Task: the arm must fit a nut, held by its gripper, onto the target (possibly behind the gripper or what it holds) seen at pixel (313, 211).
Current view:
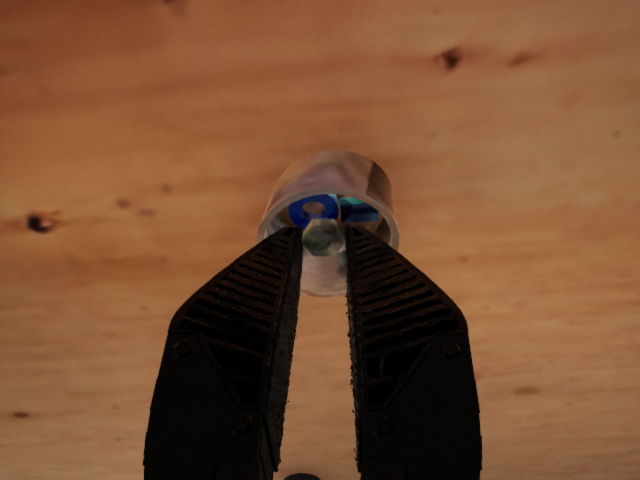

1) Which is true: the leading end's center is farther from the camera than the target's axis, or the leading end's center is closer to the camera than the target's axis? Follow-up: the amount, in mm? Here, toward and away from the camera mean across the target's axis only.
2 mm farther
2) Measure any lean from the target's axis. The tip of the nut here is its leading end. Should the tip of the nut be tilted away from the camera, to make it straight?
Yes
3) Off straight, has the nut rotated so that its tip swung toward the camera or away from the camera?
Toward the camera
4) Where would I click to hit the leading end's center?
(323, 232)
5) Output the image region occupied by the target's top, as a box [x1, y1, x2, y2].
[288, 191, 338, 231]
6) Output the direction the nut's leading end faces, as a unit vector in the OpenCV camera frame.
[0.03, -0.71, 0.70]
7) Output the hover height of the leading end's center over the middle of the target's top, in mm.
7
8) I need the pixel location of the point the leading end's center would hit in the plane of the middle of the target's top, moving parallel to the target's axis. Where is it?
(323, 218)
